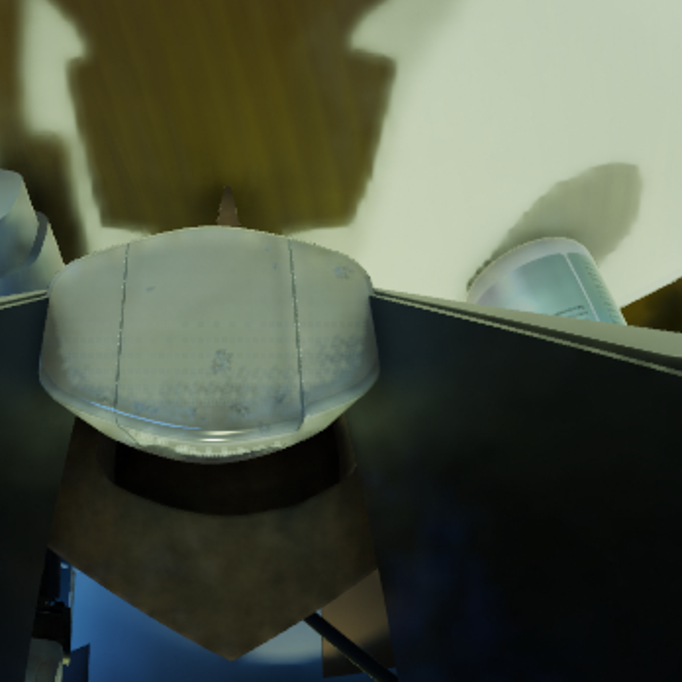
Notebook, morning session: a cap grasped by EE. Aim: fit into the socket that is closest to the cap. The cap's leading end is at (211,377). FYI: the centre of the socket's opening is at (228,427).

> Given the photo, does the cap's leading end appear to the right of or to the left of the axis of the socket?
Left
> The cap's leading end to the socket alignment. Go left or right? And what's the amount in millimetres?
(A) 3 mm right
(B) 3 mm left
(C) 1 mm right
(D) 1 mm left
A
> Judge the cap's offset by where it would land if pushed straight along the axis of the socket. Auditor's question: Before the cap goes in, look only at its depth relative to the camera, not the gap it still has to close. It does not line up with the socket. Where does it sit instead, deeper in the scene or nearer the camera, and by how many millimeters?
Deeper in the scene, 8 mm
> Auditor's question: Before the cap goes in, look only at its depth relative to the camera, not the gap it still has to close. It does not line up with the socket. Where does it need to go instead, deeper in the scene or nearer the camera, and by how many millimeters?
Nearer the camera, 8 mm
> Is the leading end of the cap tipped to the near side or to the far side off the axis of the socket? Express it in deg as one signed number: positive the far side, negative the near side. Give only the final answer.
13
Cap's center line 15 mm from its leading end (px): (209,350)
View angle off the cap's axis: 15°
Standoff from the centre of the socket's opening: 4 mm
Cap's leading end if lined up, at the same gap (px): (229,419)
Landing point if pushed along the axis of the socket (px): (211,387)
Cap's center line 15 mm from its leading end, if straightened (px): (210,330)
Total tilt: 13°
